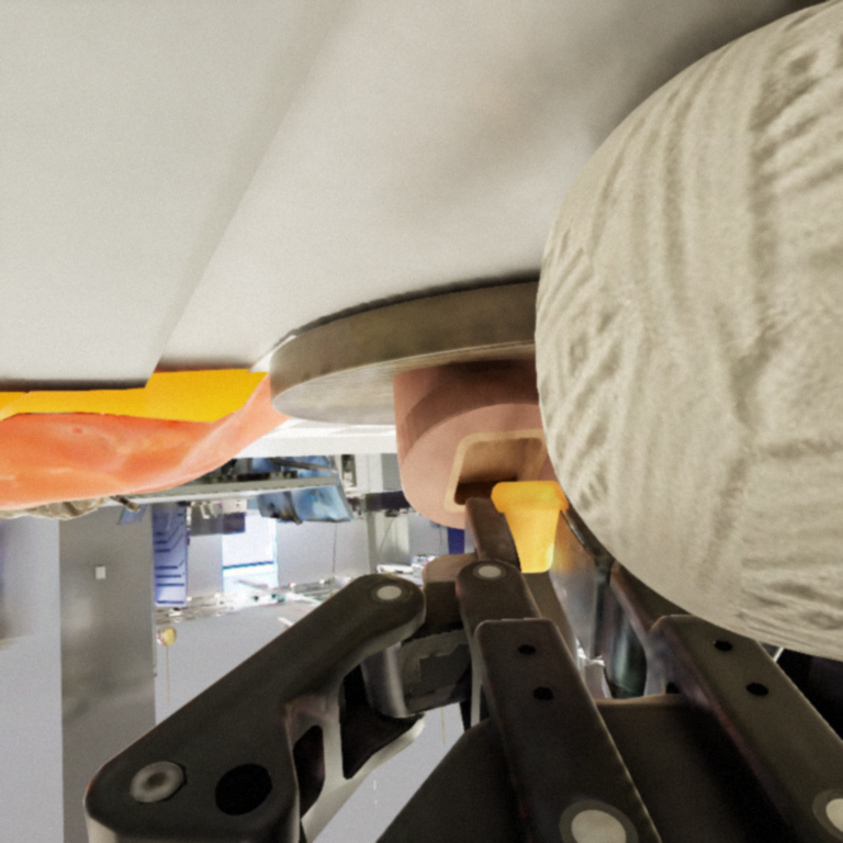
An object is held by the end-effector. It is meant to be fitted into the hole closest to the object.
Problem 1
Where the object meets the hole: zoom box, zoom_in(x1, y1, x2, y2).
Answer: zoom_in(420, 390, 600, 570)
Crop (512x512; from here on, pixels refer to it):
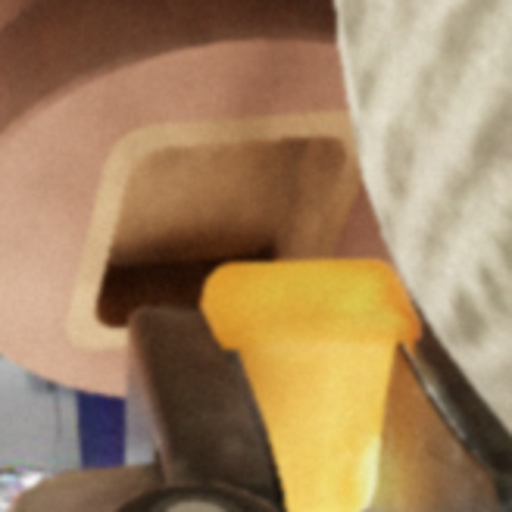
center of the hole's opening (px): [216, 236]
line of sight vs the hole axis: 51 deg

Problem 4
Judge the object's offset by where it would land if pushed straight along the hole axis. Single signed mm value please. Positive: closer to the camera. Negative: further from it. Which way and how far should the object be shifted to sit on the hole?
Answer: 7.4

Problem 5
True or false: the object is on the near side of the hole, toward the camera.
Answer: False
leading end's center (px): [281, 349]

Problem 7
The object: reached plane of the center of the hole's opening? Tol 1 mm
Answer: no
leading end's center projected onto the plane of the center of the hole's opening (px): [261, 278]
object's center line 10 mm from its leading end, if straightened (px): [307, 444]
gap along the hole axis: 8.0 mm

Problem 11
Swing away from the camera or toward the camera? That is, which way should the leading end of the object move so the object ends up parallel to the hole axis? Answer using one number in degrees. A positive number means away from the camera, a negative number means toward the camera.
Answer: -16
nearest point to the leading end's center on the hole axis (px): [235, 307]

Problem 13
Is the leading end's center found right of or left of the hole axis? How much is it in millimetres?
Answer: 2.8 mm right
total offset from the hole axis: 7.9 mm
